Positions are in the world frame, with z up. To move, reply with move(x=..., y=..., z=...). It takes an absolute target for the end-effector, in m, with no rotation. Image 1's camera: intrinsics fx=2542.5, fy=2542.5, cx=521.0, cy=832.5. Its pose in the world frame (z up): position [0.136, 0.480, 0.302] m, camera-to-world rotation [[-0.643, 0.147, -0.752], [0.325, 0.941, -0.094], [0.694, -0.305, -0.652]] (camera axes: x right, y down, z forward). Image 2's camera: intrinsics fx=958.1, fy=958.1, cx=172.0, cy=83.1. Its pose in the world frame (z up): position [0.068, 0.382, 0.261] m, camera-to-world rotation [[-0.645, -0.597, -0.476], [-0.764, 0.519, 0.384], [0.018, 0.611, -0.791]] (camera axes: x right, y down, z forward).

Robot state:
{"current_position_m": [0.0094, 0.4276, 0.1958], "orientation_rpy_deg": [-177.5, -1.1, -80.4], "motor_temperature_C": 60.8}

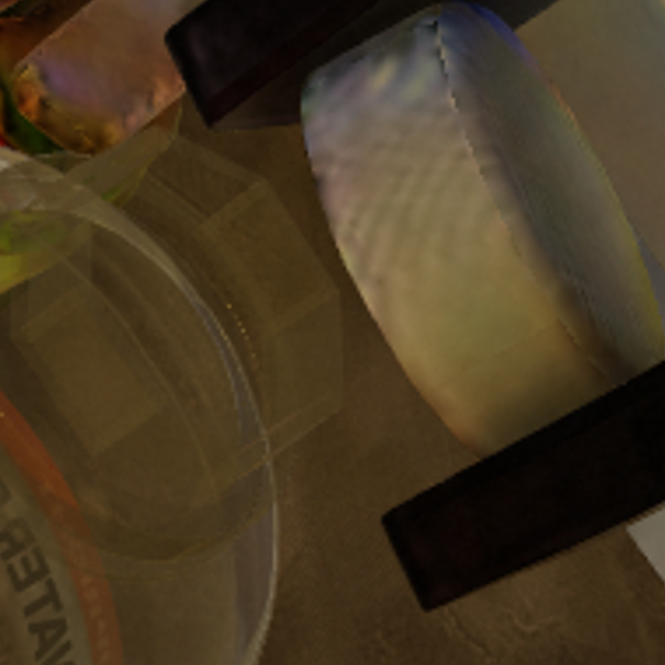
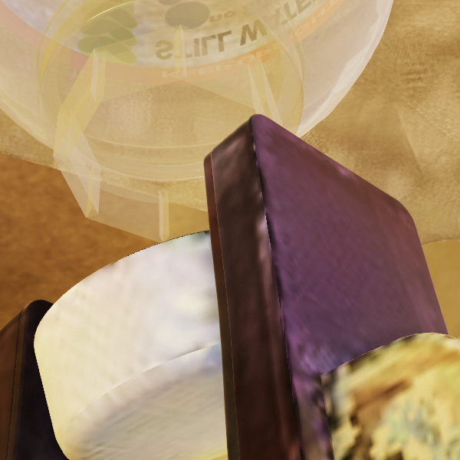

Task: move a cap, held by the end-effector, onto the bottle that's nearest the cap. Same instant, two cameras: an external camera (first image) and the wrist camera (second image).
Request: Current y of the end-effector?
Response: 0.4276
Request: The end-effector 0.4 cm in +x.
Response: move(x=0.0134, y=0.4276, z=0.1958)
